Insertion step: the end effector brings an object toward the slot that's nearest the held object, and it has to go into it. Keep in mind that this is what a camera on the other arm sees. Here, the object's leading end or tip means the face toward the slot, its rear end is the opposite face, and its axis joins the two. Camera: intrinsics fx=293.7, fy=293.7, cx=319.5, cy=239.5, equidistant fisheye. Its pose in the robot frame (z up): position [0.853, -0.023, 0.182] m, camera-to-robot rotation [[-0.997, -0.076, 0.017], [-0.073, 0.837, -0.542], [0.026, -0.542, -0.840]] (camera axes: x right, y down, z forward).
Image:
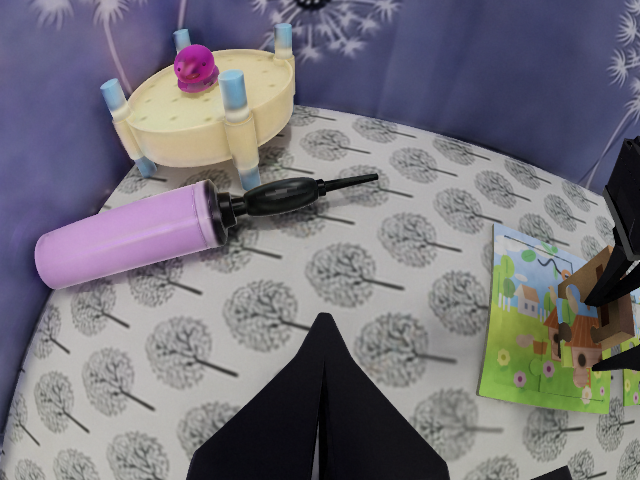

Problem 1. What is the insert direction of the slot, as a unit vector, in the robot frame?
[-0.96, 0.30, 0.00]
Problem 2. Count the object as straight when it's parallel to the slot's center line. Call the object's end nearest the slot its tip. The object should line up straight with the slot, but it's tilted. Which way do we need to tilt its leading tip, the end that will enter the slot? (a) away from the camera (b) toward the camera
b
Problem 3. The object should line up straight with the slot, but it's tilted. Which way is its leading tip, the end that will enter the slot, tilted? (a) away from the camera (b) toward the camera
a
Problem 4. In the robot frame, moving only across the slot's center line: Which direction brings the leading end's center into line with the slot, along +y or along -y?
-y
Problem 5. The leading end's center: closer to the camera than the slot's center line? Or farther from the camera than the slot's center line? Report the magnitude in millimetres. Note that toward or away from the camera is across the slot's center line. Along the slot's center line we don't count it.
Closer, 18 mm
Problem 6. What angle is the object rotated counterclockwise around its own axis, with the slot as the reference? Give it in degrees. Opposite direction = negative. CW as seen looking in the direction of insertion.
0.0
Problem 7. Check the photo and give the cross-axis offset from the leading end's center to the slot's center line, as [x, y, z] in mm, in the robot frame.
[-9.5, -30.5, 1.4]
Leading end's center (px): (599, 335)
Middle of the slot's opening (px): (602, 294)
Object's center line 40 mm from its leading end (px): (562, 330)
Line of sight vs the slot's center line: 44.7°
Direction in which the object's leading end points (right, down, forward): [0.97, 0.23, -0.07]
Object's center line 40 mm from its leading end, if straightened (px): (560, 322)
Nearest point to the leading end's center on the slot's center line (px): (597, 291)
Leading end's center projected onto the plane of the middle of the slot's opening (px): (604, 337)
